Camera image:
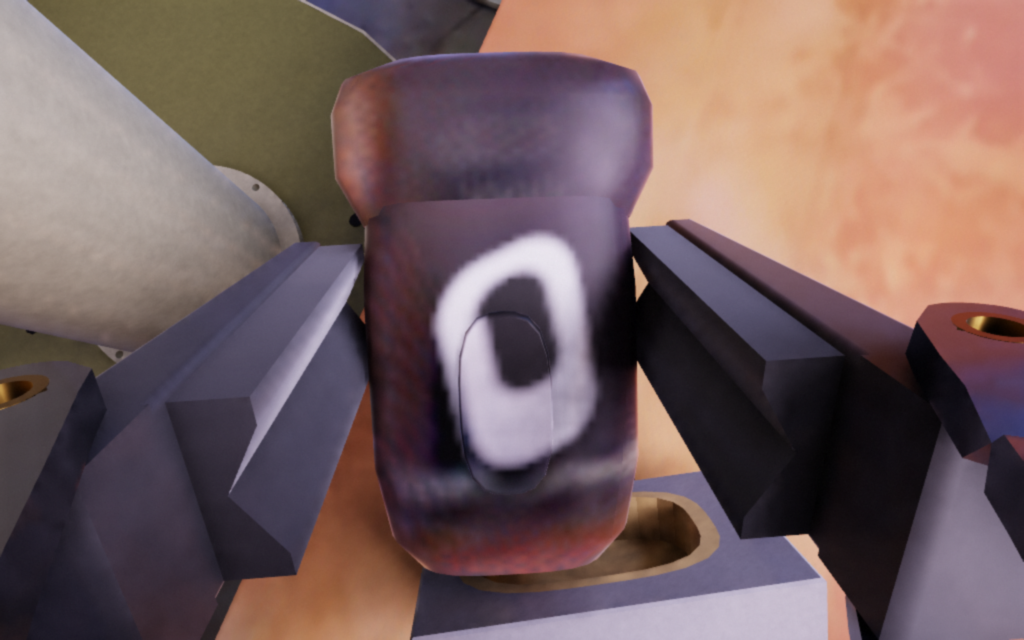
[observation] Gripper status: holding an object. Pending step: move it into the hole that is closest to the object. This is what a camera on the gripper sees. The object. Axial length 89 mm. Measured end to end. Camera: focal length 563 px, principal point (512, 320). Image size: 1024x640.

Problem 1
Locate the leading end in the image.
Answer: (511, 556)

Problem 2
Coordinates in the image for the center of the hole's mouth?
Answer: (583, 536)

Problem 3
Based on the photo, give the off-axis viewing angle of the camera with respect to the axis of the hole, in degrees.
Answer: 56.9

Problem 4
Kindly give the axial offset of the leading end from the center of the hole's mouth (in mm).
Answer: 1.5

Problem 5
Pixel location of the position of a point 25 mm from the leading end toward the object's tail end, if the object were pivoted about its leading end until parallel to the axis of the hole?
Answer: (493, 434)

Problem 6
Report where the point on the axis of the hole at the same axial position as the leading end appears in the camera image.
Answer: (582, 529)

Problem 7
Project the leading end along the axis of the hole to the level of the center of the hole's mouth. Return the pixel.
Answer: (512, 563)

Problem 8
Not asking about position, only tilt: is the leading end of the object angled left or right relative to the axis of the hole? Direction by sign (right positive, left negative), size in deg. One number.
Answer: -5.1

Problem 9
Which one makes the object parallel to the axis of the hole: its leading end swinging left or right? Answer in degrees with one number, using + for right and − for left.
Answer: 5.1

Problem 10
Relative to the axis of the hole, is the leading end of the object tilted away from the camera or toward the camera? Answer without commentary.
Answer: toward

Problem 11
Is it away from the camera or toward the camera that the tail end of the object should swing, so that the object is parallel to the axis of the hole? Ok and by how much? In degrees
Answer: 5.8° toward

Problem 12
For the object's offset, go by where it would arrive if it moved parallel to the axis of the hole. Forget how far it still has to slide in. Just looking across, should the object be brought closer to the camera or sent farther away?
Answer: farther away

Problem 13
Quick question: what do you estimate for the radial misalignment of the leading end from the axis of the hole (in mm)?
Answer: 15.8
